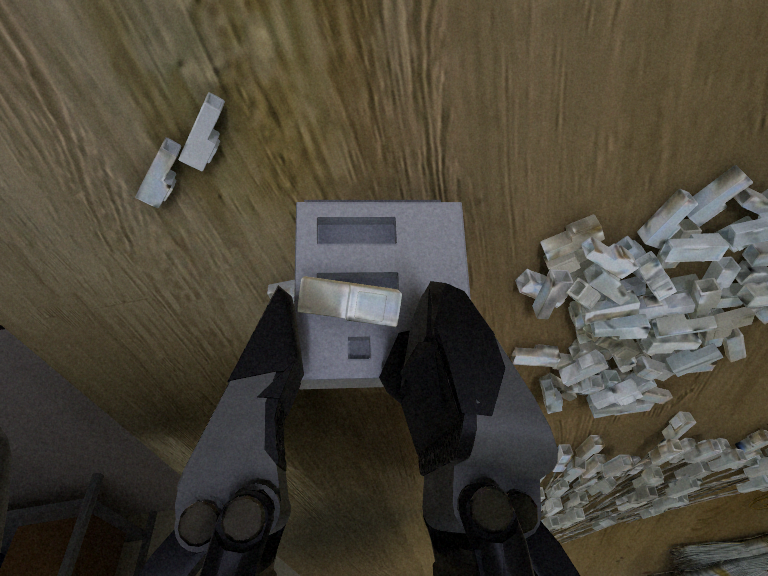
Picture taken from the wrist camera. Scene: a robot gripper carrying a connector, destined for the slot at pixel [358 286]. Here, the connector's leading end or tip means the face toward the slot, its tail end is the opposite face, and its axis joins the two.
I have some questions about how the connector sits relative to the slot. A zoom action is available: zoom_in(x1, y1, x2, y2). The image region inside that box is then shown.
zoom_in(230, 200, 450, 420)
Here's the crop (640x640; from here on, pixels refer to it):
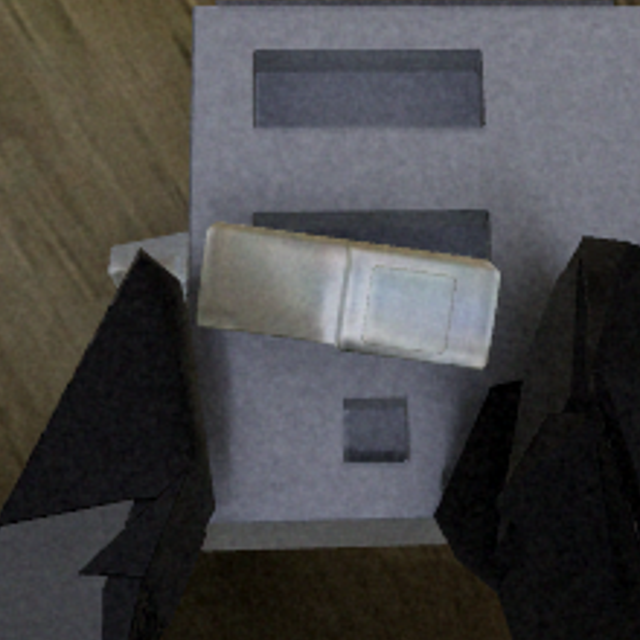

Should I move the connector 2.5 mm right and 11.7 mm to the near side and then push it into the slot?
Not yet. That move goes the wrong way. Swing the connector's tail end 23 deg to the far side, pivoting on its leading end. Turn it 9 deg counterclockwise, as seen from its tail end. Shift the connector 2.5 mm right and 11.7 mm to the far side. Then push it straight in.

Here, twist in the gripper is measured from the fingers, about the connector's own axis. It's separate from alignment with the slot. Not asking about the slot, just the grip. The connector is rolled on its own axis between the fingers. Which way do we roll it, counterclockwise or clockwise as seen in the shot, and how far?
Counterclockwise, 8°

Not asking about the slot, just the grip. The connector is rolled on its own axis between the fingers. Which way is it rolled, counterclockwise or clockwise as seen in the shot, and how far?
Clockwise, 8°
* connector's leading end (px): (346, 288)
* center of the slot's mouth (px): (372, 252)
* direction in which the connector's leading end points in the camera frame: [-0.08, -0.10, 0.99]
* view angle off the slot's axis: 18 deg
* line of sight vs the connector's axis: 7 deg
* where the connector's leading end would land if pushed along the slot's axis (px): (344, 353)
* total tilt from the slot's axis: 23 deg
